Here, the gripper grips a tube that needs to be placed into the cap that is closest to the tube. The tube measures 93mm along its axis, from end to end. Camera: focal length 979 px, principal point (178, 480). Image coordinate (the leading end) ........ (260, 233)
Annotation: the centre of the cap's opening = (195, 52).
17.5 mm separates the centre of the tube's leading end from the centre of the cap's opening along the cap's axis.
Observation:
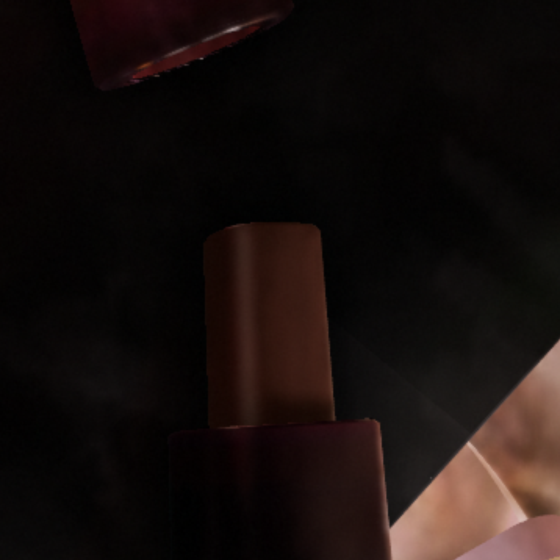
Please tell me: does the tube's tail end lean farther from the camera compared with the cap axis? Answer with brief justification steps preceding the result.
If it were straight, the tube would be seen about 95° from end-on
It's seen about 79° from end-on
Its tail end leans 95 - 79 = 16° closer to the camera, so its leading end points farther from the camera
Answer: no
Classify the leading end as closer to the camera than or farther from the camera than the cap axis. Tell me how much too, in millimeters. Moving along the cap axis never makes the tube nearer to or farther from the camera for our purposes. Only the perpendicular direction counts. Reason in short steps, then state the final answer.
Leading end at (260, 233), cap at (195, 52)
Gap along the axis ≈ 17.5 mm
Pushed straight in, it lands at (200, 54)
Its miss has a component of 3.3 px farther from the camera
Scale that way ≈ 0.99 px/mm
Offset = 3.3 / 0.99 = 3.3 mm
Answer: farther, 3.3 mm
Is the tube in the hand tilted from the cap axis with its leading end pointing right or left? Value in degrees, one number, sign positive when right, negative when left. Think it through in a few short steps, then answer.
Leading end at (260, 233)
30 mm back along its center line: (278, 532)
If it were straight, that would be at (350, 499)
The difference has a component of 75.2 px left
At about 9.61 px/mm, that's 75.2 / 9.61 = 7.8 mm
Its tail end leans asin(7.8 / 30) = 15° that way, so its leading end points right
Answer: 15
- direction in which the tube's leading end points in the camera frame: [-0.06, -1.00, -0.04]
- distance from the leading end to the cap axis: 3.3 mm
